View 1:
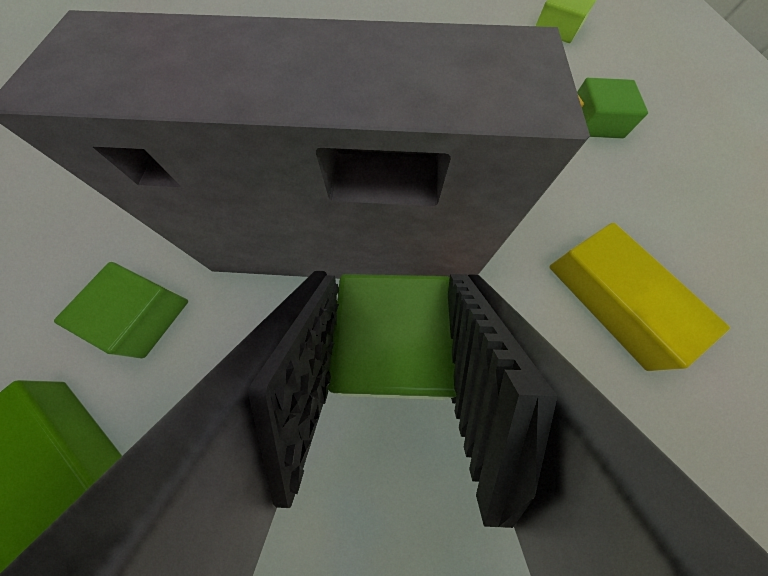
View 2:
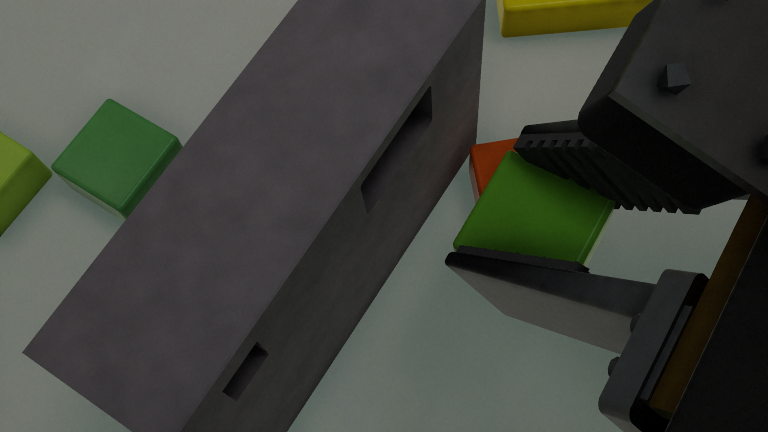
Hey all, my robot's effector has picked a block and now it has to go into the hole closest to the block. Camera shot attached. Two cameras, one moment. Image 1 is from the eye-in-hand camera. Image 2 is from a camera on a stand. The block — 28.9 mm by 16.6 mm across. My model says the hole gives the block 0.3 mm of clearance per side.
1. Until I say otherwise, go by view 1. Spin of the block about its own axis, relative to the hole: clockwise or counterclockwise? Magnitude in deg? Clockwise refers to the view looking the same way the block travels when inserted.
counterclockwise, 1°

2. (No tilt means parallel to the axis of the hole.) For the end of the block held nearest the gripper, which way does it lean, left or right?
right

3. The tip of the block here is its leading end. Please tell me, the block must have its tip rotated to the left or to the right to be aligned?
To the right.

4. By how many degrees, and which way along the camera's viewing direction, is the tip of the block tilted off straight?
4° away from the camera

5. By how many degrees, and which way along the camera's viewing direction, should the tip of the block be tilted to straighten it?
4° toward the camera

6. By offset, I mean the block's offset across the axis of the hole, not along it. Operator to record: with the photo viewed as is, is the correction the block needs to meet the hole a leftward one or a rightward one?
Leftward

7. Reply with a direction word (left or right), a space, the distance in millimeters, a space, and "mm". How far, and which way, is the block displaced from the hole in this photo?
right 4.9 mm

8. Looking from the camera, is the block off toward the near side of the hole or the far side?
Far side
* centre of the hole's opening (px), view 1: (382, 180)
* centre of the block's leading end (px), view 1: (394, 286)
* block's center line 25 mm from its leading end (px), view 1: (393, 379)
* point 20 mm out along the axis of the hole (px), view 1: (377, 253)
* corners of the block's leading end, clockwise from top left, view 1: (339, 272), (452, 274), (441, 299), (348, 297)
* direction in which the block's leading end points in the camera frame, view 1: [0.03, -0.91, 0.42]
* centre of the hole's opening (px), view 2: (398, 151)
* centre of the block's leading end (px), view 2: (480, 207)
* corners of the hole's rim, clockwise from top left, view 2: (431, 83), (432, 120), (367, 215), (360, 186)
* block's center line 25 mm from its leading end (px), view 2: (573, 252)
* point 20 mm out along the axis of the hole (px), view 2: (473, 191)
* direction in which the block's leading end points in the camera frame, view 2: [-0.85, -0.43, 0.30]
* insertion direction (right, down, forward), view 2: [-0.84, -0.48, 0.26]
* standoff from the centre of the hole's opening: 20.0 mm
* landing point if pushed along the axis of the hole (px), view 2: (412, 170)
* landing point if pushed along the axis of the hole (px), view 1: (398, 226)
